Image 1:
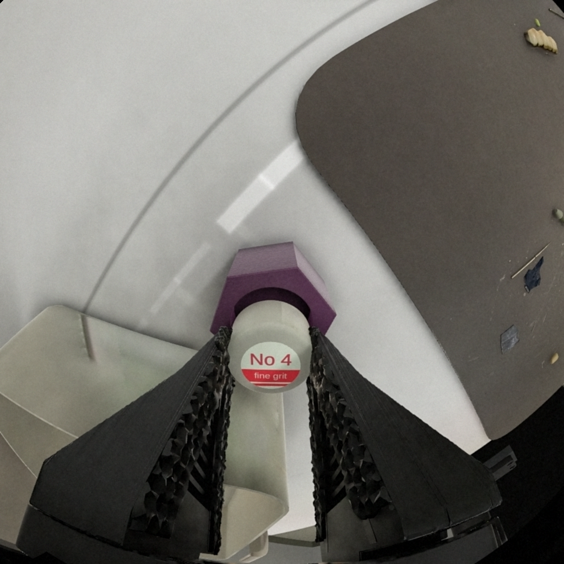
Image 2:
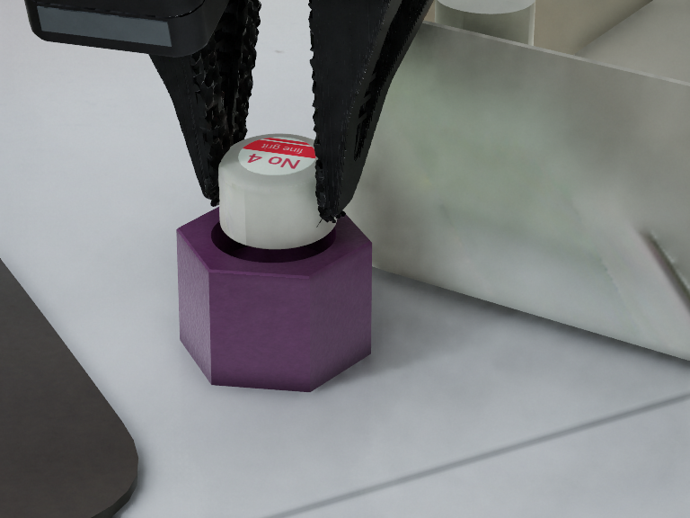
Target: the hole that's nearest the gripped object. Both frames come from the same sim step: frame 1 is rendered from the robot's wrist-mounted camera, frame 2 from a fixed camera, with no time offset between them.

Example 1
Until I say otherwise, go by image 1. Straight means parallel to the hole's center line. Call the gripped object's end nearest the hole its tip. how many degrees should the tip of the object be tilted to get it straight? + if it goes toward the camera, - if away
+4.5°
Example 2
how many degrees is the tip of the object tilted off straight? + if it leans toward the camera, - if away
-4.5°
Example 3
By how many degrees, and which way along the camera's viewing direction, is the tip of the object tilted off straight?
4.5° away from the camera
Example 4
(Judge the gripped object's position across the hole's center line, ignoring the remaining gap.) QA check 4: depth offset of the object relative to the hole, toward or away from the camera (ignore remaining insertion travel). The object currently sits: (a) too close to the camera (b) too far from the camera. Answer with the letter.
b
